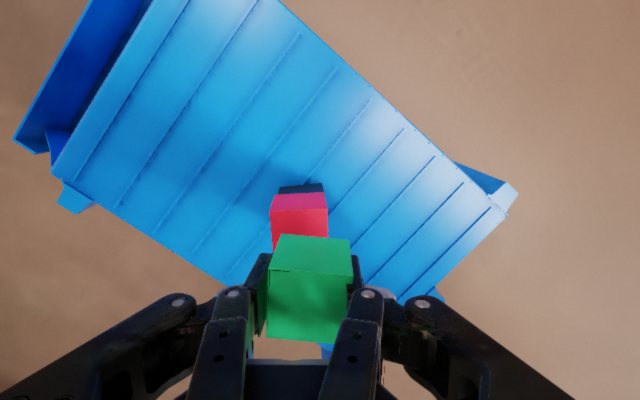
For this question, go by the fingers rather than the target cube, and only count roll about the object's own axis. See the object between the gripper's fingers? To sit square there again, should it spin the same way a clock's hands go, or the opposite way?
It should spin the opposite way to a clock's hands, by 7°.

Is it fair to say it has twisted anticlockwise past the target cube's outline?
No

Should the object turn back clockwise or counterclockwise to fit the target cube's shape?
counterclockwise

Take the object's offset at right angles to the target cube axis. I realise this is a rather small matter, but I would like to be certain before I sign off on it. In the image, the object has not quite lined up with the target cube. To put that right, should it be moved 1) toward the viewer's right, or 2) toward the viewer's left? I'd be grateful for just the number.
2

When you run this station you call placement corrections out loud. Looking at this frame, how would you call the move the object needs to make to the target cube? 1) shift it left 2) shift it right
1

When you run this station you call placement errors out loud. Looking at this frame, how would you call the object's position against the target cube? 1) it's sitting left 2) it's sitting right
2

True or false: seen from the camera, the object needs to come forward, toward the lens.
True

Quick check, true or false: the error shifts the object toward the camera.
False

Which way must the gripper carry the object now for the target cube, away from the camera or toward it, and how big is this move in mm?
Toward the camera, 4 mm.

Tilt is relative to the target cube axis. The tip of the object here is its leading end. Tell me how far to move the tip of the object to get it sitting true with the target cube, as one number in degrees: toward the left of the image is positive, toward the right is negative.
5°
